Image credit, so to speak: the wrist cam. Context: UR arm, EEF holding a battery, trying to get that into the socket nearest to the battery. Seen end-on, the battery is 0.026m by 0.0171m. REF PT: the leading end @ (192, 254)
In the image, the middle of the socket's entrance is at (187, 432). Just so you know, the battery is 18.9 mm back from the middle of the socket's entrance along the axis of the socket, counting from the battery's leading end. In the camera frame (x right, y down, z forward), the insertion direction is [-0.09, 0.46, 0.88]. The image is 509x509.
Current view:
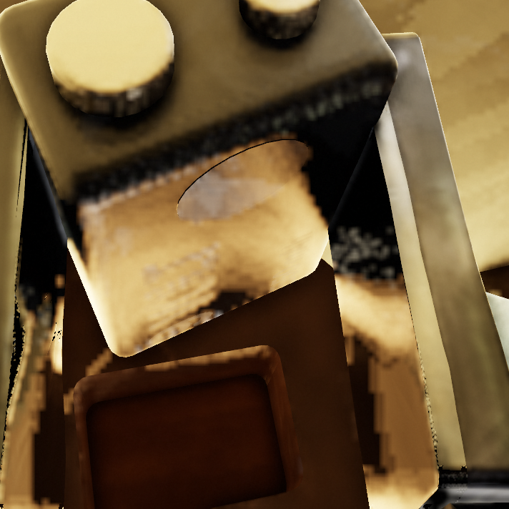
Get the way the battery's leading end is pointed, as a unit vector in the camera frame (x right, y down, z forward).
[-0.08, 0.46, 0.88]
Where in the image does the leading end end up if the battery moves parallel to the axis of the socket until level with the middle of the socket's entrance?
(189, 301)
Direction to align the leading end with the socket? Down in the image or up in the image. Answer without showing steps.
Down
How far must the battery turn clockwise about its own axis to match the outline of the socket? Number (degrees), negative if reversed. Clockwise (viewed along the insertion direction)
15
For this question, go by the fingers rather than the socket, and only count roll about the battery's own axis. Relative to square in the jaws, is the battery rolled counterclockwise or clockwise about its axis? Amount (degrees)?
Counterclockwise, 22°
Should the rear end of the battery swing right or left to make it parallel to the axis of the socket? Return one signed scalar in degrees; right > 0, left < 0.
1
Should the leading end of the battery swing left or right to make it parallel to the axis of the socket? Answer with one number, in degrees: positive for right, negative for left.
-1
